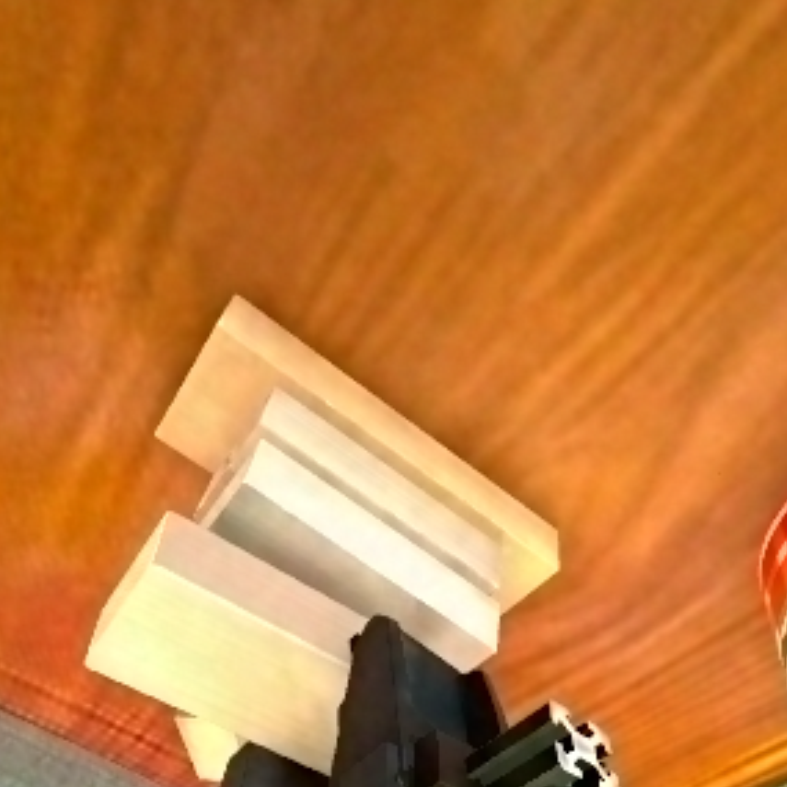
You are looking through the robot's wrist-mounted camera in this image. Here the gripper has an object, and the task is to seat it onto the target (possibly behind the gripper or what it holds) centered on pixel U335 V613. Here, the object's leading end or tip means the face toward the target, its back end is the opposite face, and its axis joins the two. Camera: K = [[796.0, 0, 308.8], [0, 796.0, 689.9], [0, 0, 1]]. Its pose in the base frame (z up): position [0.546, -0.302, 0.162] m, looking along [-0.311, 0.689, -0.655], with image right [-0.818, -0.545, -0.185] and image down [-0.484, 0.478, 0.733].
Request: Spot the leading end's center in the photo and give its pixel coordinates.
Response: (276, 636)
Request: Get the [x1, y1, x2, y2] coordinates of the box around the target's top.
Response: [171, 478, 500, 718]
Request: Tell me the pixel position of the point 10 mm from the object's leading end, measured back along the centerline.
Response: (271, 674)
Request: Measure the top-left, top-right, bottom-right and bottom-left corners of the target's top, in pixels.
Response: (243, 478), (500, 651), (406, 718), (171, 576)
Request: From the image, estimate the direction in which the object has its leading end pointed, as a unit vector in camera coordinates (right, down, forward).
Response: [0.07, -0.75, 0.66]
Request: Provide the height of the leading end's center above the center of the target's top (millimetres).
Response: 9.8 mm
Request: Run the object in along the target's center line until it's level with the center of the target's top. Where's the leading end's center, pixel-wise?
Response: (286, 602)
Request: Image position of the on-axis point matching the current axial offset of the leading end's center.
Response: (326, 647)
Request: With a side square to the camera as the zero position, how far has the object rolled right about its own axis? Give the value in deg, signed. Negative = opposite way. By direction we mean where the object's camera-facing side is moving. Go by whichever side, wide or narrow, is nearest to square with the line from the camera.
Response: 26
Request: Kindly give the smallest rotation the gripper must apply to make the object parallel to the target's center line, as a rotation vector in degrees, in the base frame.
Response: [-3, 6, 0]
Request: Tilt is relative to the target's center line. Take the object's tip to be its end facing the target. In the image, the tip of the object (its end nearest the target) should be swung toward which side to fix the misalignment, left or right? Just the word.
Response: right
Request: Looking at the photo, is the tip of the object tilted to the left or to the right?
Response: To the left.
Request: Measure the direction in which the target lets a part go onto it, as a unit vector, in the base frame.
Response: [0.00, 0.00, -1.00]
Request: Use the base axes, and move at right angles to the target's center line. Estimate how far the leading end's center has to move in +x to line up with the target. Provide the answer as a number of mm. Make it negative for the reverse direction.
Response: -9.0
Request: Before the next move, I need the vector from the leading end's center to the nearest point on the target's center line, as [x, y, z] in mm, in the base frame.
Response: [-9.0, -4.5, 0.0]
